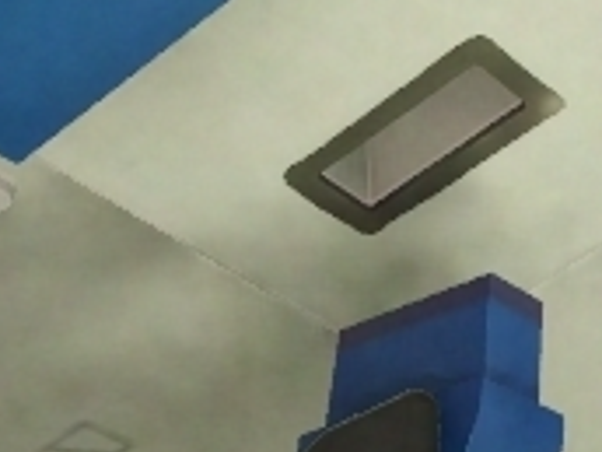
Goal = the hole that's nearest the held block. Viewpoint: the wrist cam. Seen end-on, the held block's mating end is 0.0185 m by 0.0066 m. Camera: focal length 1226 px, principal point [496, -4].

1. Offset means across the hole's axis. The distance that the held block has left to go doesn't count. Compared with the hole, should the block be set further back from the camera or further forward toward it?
Further forward

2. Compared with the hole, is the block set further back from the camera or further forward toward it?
Further back

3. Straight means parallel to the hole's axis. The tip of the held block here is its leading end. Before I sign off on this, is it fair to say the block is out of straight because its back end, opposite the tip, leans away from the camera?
Yes

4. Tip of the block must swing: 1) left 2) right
1

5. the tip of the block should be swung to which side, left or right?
left

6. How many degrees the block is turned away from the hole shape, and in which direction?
4° counterclockwise

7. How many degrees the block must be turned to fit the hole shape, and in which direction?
4° clockwise
